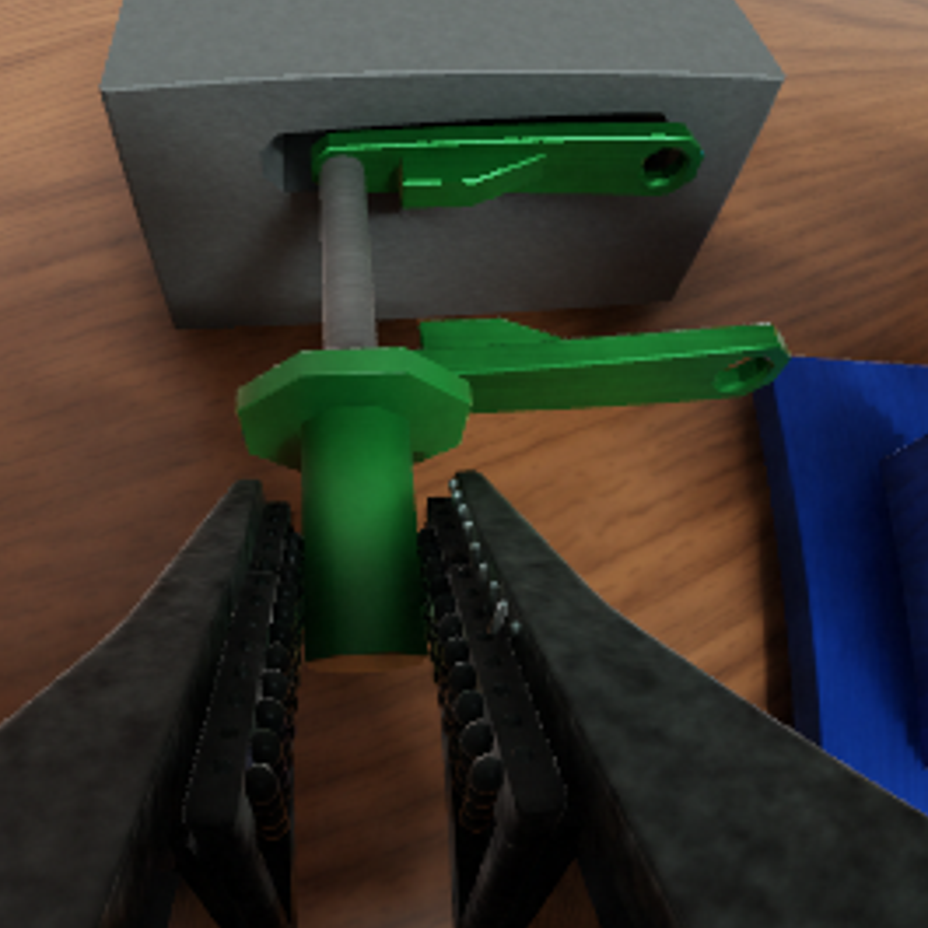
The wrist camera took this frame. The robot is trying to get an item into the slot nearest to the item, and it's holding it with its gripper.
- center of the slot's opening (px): [476, 155]
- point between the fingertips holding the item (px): [359, 513]
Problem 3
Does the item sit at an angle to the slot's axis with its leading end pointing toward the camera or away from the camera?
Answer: away
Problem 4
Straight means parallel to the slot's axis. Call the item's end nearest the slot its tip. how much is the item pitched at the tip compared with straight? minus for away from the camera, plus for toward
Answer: -2°
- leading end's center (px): [512, 151]
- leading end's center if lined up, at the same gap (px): [477, 161]
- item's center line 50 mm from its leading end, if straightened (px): [582, 426]
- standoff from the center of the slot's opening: 1.3 mm
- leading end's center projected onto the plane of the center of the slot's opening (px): [511, 145]
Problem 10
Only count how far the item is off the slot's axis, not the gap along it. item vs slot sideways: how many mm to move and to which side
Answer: 6.1 mm, left
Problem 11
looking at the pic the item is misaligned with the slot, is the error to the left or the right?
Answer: to the right
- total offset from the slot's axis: 6.1 mm
